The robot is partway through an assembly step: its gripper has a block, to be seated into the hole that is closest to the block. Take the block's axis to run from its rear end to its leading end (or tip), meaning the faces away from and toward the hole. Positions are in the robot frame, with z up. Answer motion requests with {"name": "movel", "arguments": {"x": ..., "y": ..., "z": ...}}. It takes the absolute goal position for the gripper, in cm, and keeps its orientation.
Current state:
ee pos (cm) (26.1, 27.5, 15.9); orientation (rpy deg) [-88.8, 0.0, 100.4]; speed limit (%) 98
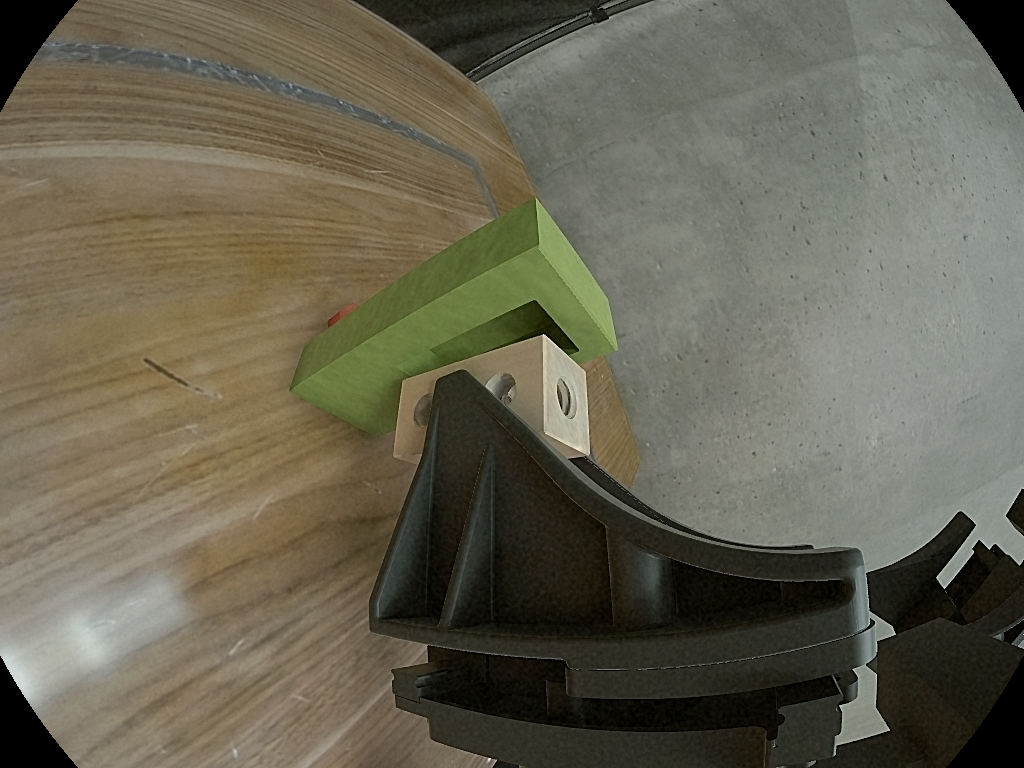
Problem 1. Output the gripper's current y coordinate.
27.5 cm
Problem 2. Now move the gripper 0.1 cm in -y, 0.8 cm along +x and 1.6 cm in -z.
{"name": "movel", "arguments": {"x": 26.9, "y": 27.4, "z": 14.3}}
